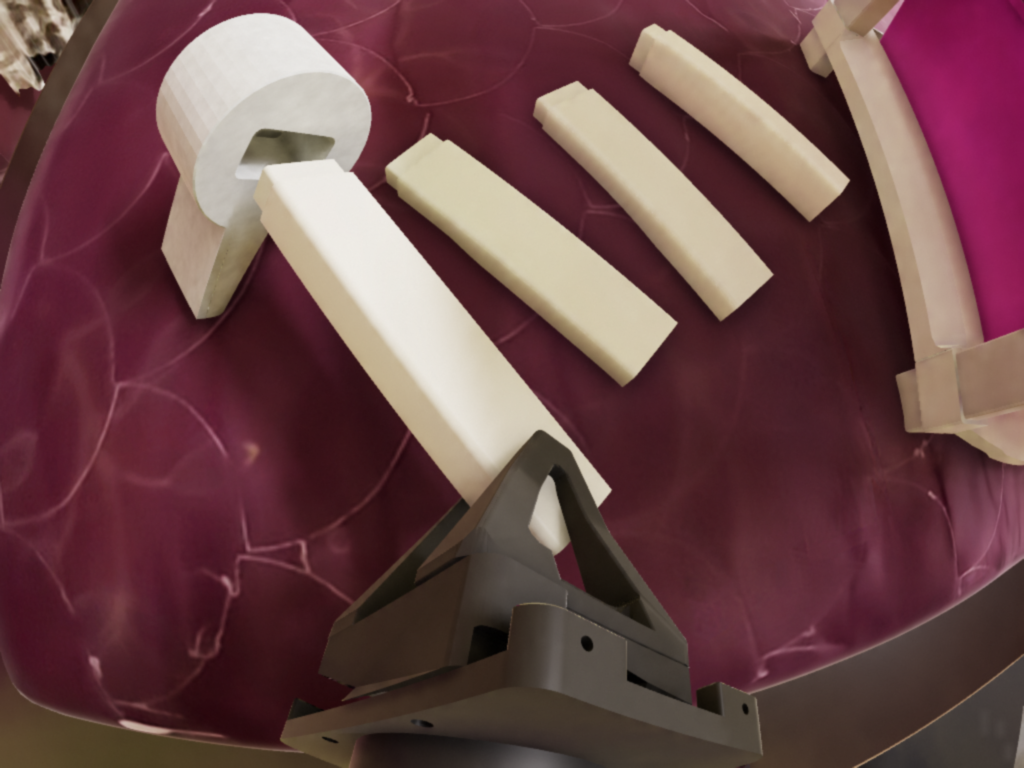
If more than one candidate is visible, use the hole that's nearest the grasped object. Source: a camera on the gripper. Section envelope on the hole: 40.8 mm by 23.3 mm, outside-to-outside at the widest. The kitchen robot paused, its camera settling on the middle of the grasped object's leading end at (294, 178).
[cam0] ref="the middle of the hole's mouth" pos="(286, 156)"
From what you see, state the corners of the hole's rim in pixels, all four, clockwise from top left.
(257, 127), (338, 138), (311, 181), (232, 178)
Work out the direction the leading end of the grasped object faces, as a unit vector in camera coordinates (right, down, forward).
[-0.63, -0.77, 0.10]
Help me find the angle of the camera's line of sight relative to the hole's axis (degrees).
48°
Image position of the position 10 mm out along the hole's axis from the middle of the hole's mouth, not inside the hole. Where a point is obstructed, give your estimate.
(297, 171)
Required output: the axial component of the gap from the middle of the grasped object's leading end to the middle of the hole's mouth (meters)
0.0102 m
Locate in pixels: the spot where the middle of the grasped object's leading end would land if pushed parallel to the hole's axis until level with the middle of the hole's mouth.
(283, 162)
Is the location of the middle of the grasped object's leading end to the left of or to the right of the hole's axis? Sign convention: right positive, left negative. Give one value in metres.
-0.0023
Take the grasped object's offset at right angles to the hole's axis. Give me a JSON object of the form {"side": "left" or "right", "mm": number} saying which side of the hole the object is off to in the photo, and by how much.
{"side": "left", "mm": 2.3}
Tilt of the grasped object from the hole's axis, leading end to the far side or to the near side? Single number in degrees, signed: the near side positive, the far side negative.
2
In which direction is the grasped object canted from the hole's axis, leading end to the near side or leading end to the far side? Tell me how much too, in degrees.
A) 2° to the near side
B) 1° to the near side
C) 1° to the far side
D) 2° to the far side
A
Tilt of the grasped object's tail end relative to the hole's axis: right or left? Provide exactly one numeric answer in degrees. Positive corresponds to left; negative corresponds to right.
0
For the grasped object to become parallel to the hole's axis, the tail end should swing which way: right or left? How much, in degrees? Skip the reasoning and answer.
0°
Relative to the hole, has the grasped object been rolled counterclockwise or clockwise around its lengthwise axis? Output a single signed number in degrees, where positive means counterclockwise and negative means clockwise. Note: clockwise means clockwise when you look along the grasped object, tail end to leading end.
9
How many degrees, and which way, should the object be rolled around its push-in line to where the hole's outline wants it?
9° clockwise.
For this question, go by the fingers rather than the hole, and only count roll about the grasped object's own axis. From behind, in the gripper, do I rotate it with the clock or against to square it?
with
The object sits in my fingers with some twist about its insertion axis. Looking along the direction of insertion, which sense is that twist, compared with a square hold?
Counterclockwise
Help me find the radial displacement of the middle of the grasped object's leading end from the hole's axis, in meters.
0.0029 m
